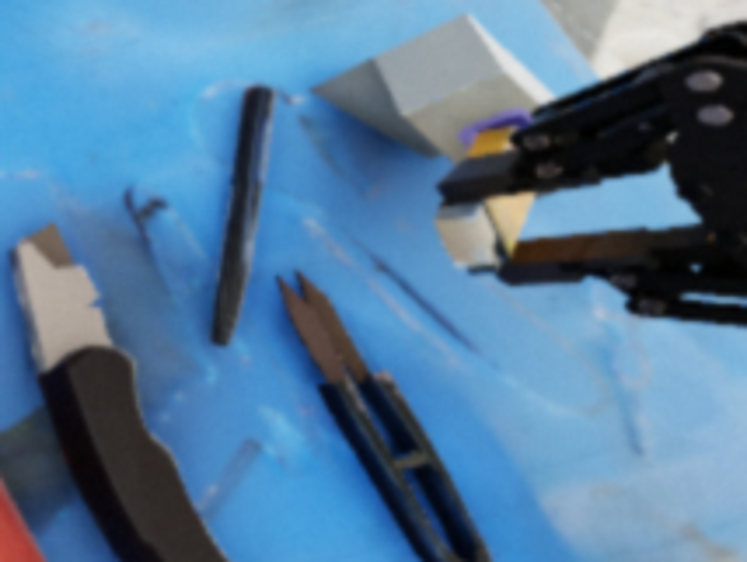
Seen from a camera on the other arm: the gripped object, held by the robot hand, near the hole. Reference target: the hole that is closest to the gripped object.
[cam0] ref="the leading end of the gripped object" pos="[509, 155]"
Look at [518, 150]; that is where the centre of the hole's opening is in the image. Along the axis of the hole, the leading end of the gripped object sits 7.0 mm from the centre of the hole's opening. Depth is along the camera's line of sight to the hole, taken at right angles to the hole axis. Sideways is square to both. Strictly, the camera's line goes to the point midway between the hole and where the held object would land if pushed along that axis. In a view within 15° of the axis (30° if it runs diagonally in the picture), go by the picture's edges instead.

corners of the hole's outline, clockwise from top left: [464, 136], [520, 113], [574, 164], [517, 185]
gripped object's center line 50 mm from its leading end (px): [484, 210]
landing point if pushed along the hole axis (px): [503, 145]
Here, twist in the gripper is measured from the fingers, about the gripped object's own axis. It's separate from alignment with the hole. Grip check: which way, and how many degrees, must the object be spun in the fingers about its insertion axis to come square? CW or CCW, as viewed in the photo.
CCW 7.6°
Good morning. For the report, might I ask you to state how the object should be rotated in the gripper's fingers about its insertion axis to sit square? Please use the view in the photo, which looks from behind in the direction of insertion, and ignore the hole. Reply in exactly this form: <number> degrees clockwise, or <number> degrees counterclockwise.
7.6 degrees counterclockwise
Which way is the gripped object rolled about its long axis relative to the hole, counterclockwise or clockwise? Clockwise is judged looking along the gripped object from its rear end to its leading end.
clockwise
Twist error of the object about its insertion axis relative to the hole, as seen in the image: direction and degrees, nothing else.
clockwise 13.4°
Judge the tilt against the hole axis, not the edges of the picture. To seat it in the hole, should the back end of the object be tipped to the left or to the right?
right
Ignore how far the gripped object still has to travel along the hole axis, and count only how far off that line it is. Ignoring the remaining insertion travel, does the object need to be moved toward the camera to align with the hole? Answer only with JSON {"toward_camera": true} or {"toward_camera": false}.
{"toward_camera": false}
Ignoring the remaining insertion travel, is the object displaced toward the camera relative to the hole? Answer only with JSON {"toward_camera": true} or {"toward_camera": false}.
{"toward_camera": true}
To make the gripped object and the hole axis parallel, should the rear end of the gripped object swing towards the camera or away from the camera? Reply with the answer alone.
away
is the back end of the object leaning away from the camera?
no
